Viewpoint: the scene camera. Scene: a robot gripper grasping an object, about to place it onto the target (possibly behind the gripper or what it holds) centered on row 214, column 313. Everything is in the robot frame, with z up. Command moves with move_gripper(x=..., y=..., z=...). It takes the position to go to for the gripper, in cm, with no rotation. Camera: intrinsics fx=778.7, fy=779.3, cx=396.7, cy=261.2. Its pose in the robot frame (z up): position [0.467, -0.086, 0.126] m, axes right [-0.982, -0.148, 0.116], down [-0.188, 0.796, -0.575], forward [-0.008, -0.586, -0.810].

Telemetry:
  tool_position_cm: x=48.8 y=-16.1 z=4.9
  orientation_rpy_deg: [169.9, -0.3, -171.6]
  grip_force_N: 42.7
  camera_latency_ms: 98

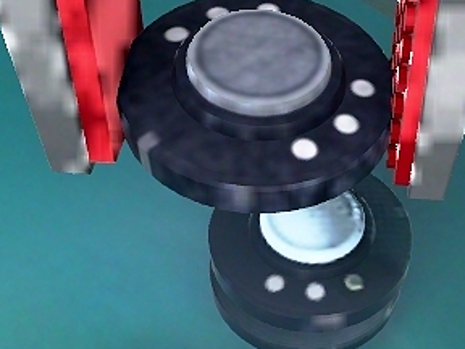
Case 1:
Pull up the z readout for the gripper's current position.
4.9
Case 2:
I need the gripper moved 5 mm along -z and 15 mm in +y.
move_gripper(x=48.8, y=-14.6, z=4.4)
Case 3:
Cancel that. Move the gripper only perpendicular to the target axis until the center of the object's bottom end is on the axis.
move_gripper(x=48.2, y=-16.9, z=4.9)
